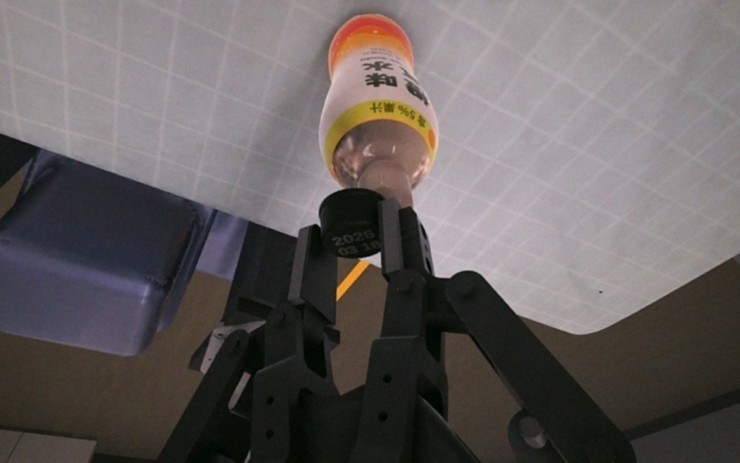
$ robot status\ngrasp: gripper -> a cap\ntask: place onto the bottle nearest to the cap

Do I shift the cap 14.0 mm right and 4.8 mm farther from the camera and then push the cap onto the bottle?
No. Swing the cap's rear end 12 degrees closer to the camera, pivoting on its leading end. Then make that move, and guide it straight on.
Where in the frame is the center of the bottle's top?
(385, 208)
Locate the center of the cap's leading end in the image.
(354, 210)
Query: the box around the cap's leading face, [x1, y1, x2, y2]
[318, 187, 389, 230]
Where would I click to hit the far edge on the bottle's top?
(386, 228)
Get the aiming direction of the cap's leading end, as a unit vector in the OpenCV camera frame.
[-0.08, -0.82, 0.56]
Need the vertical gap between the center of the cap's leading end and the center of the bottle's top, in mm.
5.7 mm
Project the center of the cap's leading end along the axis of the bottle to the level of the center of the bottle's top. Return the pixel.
(354, 201)
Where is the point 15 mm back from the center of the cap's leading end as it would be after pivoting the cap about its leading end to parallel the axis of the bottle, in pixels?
(354, 234)
